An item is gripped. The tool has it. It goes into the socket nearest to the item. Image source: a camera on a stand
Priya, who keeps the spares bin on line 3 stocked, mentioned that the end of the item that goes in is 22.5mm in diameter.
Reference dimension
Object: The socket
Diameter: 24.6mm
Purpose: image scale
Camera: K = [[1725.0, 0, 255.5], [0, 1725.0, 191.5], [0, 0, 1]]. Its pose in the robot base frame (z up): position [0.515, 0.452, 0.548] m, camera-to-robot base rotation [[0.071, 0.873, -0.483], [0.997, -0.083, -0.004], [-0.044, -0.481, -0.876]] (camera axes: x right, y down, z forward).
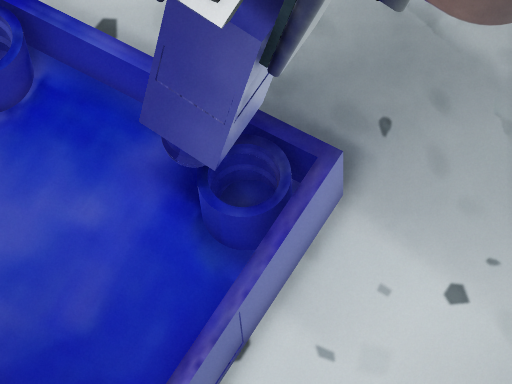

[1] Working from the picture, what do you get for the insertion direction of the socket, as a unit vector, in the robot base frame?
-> [0.00, 0.00, -1.00]
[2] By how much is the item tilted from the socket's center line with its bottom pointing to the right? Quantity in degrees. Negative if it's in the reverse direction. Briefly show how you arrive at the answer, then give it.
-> Bottom at [192, 140]
50 mm back along its center line: [210, 82]
If it were straight, that would be at [180, 60]
The difference has a component of 27.4 px to the right
At about 3.16 px/mm, that's 27.4 / 3.16 = 8.7 mm
Its tail end leans asin(8.7 / 50) = 10° that way, so its bottom points to the left
Answer: -10
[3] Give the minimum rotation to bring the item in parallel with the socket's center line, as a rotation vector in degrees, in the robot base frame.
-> [11, -9, 0]
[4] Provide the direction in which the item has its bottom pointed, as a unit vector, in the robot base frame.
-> [-0.16, -0.18, -0.97]
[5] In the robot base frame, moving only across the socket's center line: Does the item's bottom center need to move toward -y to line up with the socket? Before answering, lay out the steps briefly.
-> Move to the right ≈ 16.1 mm, along [-0.05, 1.00, 0.00]
Move further from the camera ≈ -11.8 mm, along [-1.00, -0.05, 0.00]
y: 16.1 × 1.0 + -11.8 × -0.05 = 16.7 mm
Answer: no
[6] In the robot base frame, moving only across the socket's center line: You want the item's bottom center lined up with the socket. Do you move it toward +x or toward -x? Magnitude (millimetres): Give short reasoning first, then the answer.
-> Move to the right ≈ 16.1 mm, along [-0.05, 1.00, 0.00]
Move further from the camera ≈ -11.8 mm, along [-1.00, -0.05, 0.00]
x: 16.1 × -0.05 + -11.8 × -1.0 = 11.0 mm
Answer: +x, 11.0 mm
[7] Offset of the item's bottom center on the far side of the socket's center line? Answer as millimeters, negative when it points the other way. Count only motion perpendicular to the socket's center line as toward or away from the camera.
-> 11.8
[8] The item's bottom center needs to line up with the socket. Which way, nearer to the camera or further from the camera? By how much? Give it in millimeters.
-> nearer, 11.8 mm
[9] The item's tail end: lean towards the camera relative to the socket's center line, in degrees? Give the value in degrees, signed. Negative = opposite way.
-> 10
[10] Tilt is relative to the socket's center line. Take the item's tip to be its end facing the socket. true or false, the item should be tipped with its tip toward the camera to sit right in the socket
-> true
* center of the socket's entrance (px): [243, 175]
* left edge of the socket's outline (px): [207, 179]
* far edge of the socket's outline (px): [239, 143]
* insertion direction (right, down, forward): [0.04, 0.48, 0.88]
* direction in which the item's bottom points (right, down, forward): [-0.15, 0.34, 0.93]
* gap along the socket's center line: 7.8 mm
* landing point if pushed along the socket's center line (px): [193, 151]
